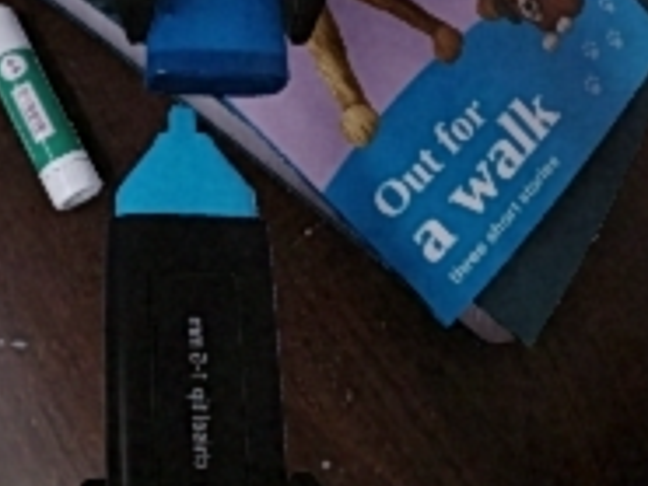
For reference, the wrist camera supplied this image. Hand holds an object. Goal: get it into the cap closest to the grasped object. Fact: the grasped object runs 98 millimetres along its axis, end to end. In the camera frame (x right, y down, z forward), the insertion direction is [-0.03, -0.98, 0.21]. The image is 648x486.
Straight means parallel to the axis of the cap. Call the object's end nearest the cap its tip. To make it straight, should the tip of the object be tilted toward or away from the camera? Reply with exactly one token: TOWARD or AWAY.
TOWARD

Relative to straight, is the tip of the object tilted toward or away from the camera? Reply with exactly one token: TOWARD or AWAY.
AWAY

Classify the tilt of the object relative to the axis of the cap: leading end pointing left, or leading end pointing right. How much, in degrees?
left, 1°

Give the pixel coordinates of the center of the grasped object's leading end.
(182, 106)

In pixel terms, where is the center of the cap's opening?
(217, 84)

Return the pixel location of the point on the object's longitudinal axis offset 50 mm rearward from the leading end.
(192, 377)

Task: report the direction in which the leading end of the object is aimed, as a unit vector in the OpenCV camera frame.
[-0.05, -0.86, 0.50]

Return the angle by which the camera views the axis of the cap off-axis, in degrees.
71°

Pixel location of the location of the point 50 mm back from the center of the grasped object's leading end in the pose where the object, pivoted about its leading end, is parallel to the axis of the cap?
(190, 380)

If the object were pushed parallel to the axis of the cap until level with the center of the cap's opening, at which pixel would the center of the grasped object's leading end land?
(181, 86)
